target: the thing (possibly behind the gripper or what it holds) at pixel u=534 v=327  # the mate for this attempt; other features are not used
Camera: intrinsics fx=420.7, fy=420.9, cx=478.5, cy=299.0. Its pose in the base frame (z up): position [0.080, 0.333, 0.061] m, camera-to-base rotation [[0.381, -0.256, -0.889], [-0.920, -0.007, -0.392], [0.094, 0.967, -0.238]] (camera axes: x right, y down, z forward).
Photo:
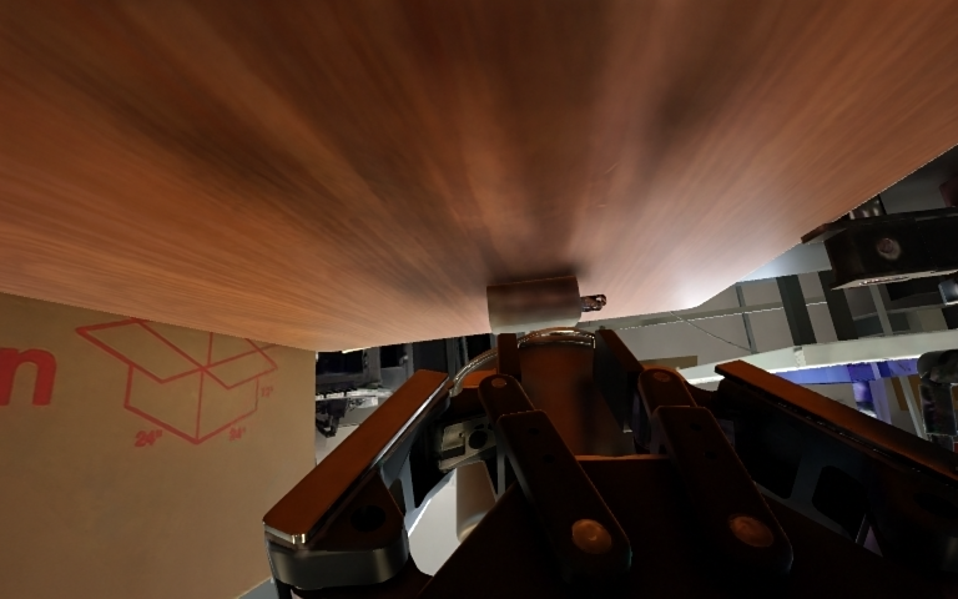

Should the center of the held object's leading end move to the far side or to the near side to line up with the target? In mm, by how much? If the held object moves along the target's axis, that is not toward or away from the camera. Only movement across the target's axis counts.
Hard to tell from this view: somewhere between 0 mm and 18 mm to the far side. I'd look again from closer, or from another side.
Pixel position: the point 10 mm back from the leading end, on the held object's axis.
(545, 408)
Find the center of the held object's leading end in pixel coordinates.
(542, 390)
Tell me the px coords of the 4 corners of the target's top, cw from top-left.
(489, 327), (582, 317), (575, 327), (492, 336)
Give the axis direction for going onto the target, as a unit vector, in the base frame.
[0.00, 0.00, -1.00]
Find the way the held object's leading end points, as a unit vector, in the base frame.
[-0.41, -0.22, -0.89]
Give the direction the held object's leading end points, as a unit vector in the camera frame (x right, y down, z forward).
[-0.03, -0.75, 0.66]
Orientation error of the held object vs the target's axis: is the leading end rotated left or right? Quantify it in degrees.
Left, 1.2 deg
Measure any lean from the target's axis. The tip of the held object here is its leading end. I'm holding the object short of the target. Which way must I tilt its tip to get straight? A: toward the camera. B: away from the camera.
A
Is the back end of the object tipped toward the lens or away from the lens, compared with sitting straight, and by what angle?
Toward the lens, 27.7°
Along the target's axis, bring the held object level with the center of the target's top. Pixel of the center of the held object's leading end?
(534, 326)
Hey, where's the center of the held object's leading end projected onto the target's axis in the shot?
(542, 391)
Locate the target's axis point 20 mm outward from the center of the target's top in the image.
(539, 364)
